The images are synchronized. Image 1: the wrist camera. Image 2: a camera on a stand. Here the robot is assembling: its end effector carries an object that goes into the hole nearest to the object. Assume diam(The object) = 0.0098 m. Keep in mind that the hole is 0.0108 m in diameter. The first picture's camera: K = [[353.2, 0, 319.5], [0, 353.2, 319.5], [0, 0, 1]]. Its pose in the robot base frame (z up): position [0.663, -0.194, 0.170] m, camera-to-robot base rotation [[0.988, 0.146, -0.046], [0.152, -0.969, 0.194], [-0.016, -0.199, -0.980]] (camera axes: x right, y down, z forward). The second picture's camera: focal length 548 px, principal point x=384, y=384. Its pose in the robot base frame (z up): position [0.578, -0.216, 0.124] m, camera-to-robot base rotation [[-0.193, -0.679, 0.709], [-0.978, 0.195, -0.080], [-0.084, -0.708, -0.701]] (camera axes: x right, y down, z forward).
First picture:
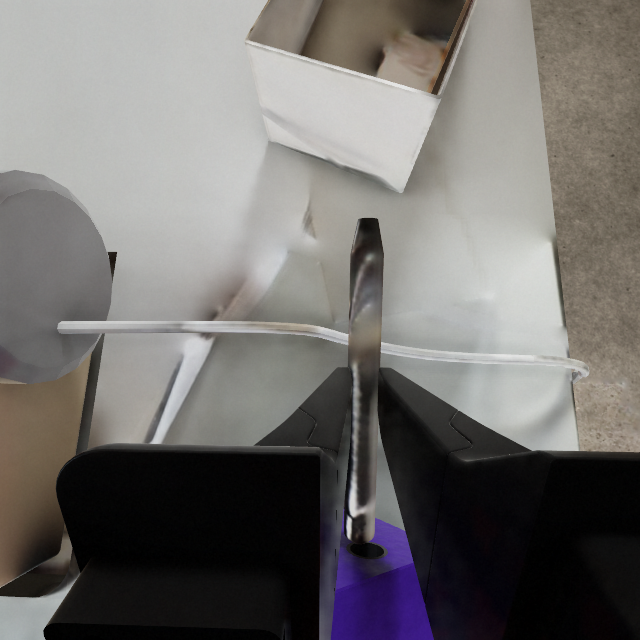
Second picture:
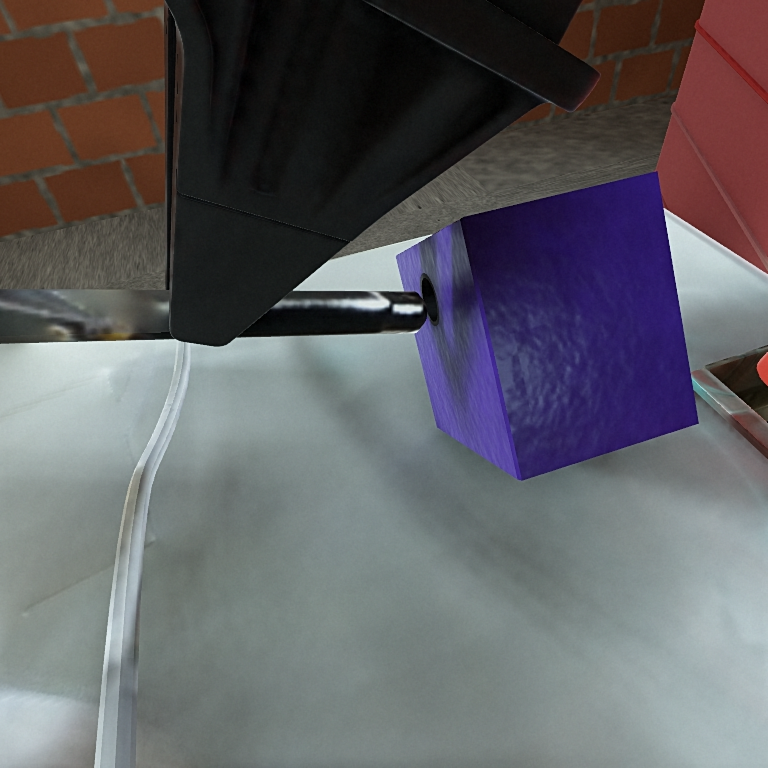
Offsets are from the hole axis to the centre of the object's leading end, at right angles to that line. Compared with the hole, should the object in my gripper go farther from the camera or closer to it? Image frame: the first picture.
It should go closer to the camera.

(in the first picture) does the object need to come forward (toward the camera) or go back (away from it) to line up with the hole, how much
forward, 0.8 mm

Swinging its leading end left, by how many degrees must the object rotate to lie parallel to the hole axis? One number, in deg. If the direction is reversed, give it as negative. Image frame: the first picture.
-1

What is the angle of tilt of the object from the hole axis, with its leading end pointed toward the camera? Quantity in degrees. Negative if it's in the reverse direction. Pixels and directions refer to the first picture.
-17

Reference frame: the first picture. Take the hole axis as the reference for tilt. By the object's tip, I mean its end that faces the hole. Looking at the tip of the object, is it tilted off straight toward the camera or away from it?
Away
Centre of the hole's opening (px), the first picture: x=366, y=549
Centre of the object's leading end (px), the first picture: x=358, y=537
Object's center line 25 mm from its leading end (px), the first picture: x=360, y=464
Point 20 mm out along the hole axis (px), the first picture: x=367, y=482
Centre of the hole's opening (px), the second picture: x=429, y=299
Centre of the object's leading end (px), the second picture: x=421, y=312
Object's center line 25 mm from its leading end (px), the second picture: x=320, y=313
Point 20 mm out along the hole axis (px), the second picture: x=350, y=320
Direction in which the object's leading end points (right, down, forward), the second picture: [0.93, -0.06, 0.37]
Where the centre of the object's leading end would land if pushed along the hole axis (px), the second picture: x=433, y=309
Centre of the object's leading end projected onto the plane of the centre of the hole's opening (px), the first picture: x=358, y=547

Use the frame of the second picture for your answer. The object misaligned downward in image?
Yes

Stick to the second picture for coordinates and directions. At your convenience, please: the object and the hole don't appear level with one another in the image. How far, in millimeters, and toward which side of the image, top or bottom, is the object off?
Toward the bottom, 2.4 mm

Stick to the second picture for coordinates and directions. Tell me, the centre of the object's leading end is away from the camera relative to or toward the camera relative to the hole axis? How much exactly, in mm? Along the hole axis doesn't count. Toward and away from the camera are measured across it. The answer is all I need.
1.3 mm toward

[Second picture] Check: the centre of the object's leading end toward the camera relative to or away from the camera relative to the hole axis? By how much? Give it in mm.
1.3 mm toward
